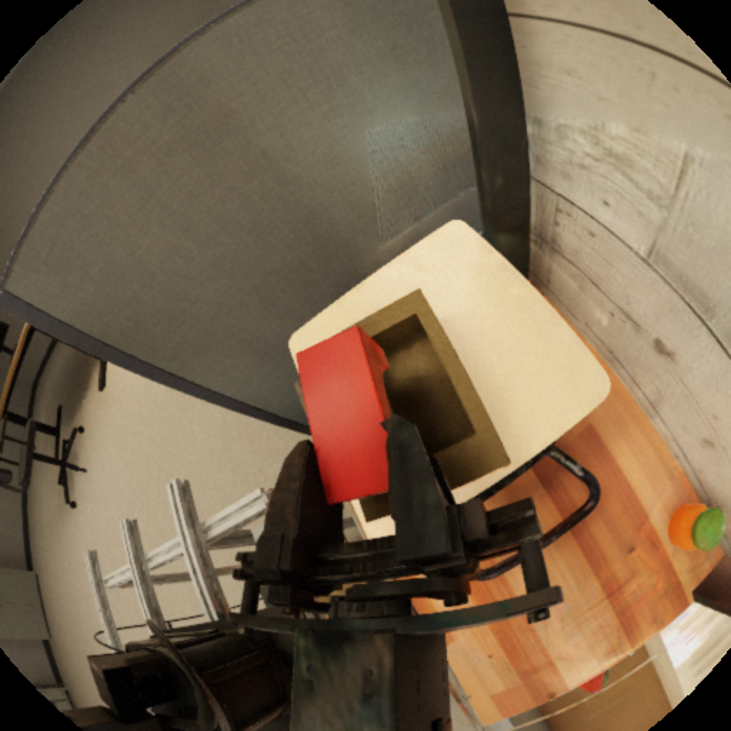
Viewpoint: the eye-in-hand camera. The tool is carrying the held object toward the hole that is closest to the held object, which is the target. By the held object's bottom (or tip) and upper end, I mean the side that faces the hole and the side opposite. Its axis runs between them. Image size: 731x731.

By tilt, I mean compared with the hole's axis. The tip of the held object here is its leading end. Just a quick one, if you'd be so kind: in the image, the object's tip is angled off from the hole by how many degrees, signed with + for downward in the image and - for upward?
-4.4°
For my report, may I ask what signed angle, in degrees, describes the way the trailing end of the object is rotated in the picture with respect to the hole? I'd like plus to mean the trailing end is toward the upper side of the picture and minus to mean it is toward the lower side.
-4.4°
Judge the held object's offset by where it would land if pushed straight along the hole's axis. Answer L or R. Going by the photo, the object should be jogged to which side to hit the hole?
R
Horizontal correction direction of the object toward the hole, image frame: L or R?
R
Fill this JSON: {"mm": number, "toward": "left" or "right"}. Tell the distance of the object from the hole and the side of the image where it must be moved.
{"mm": 17.0, "toward": "right"}
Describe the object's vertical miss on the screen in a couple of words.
Too far down
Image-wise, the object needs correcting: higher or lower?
Higher
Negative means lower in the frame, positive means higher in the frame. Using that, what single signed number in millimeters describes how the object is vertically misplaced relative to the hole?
-16.7 mm
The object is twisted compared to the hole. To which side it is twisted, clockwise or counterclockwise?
Clockwise
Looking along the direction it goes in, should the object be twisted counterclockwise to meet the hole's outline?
Yes.
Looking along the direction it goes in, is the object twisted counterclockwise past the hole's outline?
No.
